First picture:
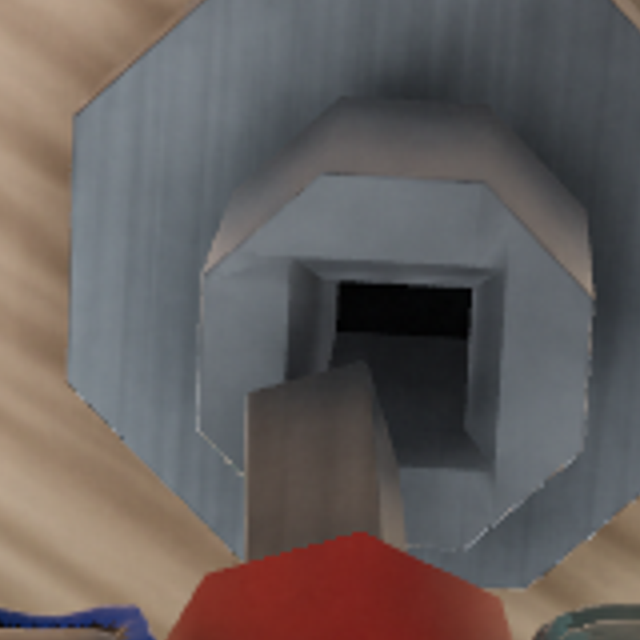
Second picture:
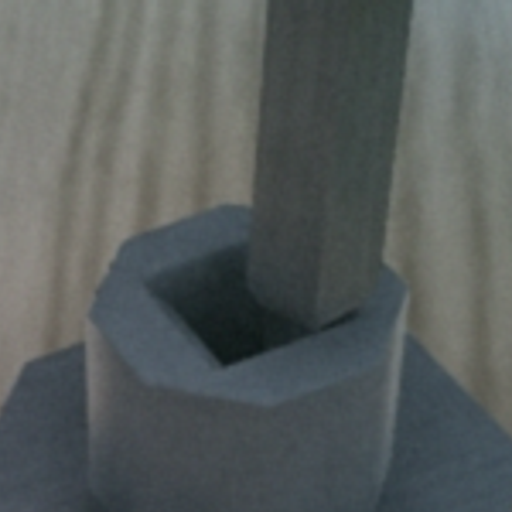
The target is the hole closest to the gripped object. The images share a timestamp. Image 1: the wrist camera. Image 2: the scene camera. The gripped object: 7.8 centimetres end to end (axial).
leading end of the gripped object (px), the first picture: (321, 417)
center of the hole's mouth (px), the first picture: (393, 364)
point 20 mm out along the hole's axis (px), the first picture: (377, 482)
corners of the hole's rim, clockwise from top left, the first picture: (299, 265), (497, 276), (485, 462), (291, 451)
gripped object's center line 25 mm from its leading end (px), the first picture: (331, 617)
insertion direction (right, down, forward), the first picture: [0.00, -0.24, 0.97]
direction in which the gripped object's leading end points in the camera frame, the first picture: [-0.09, -0.33, 0.94]
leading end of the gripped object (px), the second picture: (310, 304)
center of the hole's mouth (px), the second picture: (246, 298)
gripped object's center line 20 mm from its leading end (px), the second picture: (332, 75)
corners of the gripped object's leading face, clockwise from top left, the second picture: (246, 304), (305, 270), (375, 303), (316, 339)
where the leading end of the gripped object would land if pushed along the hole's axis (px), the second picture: (309, 313)
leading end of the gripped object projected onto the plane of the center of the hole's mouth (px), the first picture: (322, 412)

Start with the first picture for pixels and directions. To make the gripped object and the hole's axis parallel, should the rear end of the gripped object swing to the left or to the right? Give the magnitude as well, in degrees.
left, 6 deg

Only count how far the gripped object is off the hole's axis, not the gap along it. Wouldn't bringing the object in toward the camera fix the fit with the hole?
Yes

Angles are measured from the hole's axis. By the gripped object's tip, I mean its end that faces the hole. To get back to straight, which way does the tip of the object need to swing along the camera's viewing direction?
Away from the camera

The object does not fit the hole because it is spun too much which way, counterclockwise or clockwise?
counterclockwise
